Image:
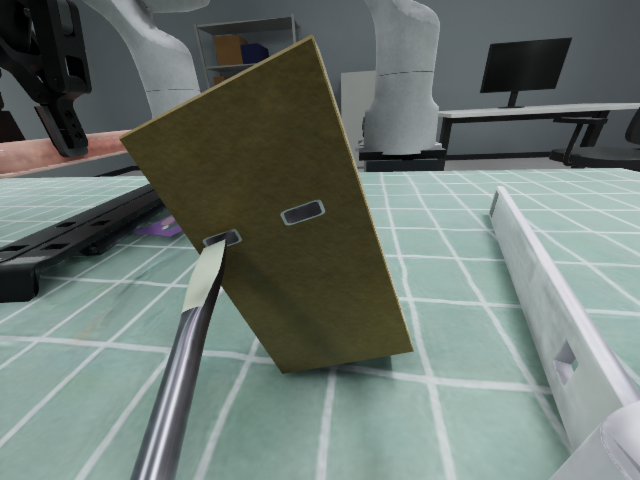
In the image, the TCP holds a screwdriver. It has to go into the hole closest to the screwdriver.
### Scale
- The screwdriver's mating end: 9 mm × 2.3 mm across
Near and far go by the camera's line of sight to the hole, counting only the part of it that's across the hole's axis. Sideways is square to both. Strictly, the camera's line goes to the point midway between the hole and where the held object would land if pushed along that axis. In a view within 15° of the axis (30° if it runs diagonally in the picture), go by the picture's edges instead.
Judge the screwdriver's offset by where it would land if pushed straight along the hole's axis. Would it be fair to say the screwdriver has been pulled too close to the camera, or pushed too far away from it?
pushed
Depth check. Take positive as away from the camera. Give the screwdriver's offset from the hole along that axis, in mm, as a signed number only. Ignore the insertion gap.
+1
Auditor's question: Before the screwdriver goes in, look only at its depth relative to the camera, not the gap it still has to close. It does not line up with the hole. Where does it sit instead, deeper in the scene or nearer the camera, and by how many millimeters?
Deeper in the scene, 1 mm
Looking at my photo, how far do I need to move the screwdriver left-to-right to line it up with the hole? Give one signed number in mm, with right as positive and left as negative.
+1 mm
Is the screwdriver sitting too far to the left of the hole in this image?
Yes
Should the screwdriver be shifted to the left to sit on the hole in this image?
No
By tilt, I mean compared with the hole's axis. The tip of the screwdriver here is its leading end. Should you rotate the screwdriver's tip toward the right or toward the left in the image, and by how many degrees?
Toward the right, 17°
